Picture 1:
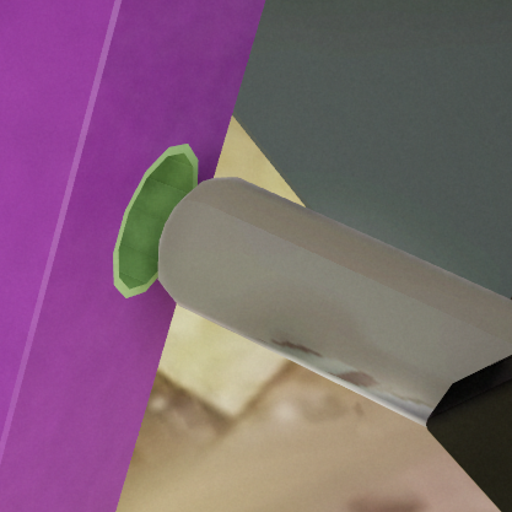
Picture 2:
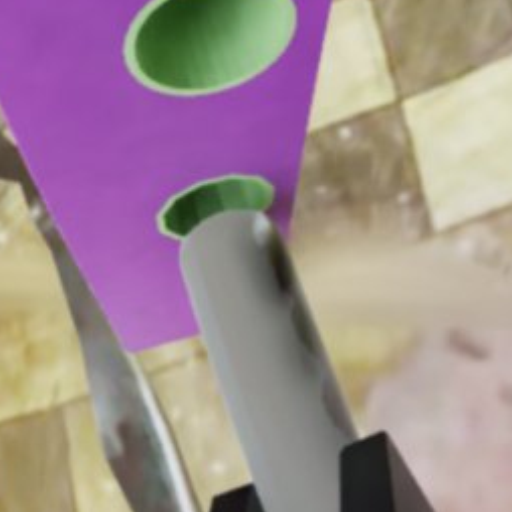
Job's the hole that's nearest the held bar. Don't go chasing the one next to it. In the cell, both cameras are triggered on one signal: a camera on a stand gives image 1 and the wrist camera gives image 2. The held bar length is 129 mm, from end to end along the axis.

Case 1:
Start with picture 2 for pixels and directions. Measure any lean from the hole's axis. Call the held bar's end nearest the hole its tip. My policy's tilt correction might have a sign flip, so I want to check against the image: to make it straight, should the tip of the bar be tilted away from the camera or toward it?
The tip should be tilted away from the camera.
